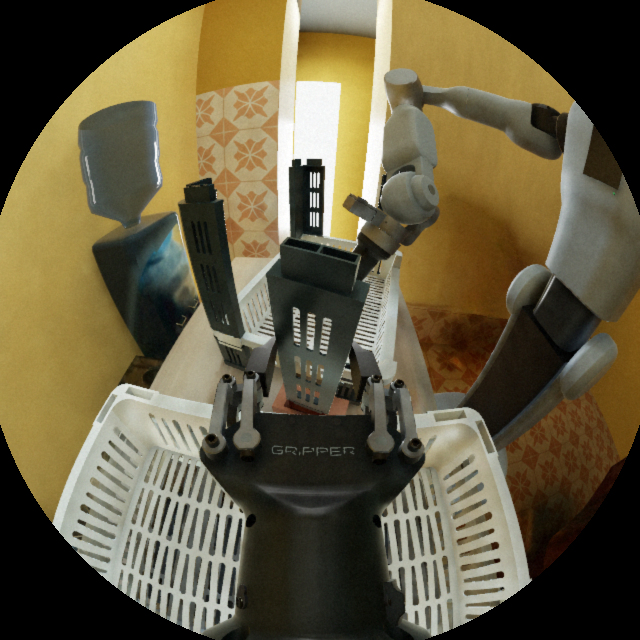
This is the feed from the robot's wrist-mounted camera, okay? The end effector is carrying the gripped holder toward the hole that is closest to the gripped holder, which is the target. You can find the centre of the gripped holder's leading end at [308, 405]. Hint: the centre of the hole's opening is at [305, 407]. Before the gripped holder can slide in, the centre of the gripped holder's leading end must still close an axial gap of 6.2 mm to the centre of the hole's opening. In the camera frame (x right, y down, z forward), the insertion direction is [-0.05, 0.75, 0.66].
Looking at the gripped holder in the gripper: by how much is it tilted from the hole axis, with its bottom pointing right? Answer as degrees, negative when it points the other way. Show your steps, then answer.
Bottom at [308, 405]
50 mm back along its center line: [309, 392]
If it were straight, that would be at [309, 385]
The difference has a component of 0.4 px right
At about 0.9 px/mm, that's 0.4 / 0.9 = 0.4 mm
Its upper end leans asin(0.4 / 50) = 0° that way
Final answer: 0
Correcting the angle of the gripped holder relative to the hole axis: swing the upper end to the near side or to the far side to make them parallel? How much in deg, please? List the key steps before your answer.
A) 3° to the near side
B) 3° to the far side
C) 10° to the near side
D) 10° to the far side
Bottom at [308, 405]
50 mm back along its center line: [309, 392]
If it were straight, that would be at [309, 385]
The difference has a component of 6.5 px to the near side
At about 0.76 px/mm, that's 6.5 / 0.76 = 8.6 mm
Its upper end leans asin(8.6 / 50) = 10° that way, so its bottom points to the far side
Final answer: D
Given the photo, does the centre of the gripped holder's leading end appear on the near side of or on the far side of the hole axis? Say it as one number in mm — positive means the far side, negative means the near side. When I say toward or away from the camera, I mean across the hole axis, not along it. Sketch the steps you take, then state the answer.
Bottom at [308, 405], hole at [305, 407]
Gap along the axis ≈ 6.2 mm
Pushed straight in, it lands at [308, 408]
Its miss has a component of 0.3 px to the near side
Scale that way ≈ 0.66 px/mm
Offset = 0.3 / 0.66 = 0.5 mm
Final answer: -0.5
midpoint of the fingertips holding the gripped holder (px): [313, 335]
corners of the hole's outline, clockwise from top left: [288, 396], [327, 408], [323, 419], [283, 406]
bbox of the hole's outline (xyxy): [283, 396, 327, 419]
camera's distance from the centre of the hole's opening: 31.3 cm
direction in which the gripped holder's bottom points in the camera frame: [-0.06, 0.63, 0.78]
